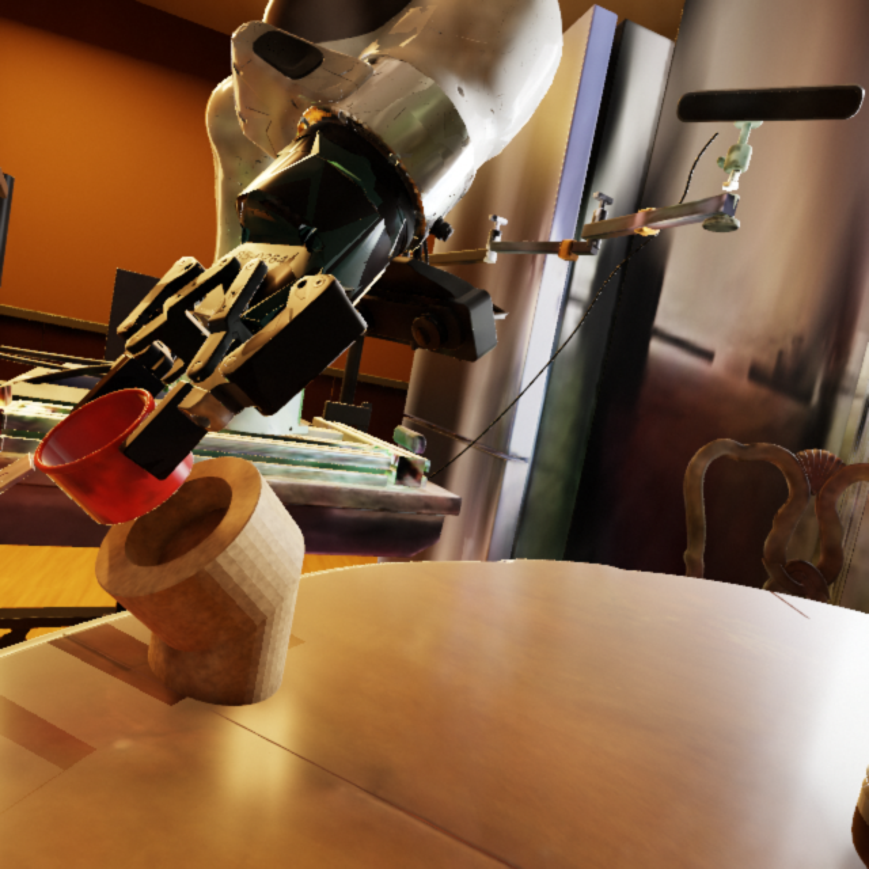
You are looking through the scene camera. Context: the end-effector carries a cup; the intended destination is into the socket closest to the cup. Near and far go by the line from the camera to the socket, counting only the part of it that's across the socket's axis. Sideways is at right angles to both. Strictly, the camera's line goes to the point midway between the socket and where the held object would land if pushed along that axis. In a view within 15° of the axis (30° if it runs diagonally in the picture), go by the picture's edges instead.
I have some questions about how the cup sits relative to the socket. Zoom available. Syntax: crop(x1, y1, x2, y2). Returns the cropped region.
crop(50, 370, 300, 620)
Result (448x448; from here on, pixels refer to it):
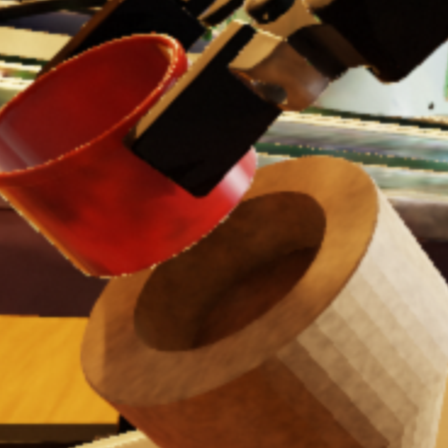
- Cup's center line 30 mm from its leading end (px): x=92, y=117

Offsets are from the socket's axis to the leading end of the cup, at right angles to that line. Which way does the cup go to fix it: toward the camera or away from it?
Toward the camera, 25.3 mm.

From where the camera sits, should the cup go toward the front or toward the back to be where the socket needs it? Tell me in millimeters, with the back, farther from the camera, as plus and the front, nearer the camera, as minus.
-25.3 mm
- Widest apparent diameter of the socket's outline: 225 px
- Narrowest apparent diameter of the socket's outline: 109 px
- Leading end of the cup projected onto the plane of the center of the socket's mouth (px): x=192, y=231
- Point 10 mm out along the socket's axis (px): x=206, y=239
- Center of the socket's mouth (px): x=230, y=266
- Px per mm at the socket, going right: 4.4
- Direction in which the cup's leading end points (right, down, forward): [0.29, 0.73, 0.62]

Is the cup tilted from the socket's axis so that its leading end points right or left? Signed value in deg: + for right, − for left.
-1

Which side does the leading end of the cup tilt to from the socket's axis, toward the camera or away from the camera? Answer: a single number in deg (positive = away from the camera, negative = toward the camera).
+1
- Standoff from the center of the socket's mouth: 10.7 mm
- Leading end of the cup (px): x=167, y=203
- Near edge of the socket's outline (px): x=270, y=309
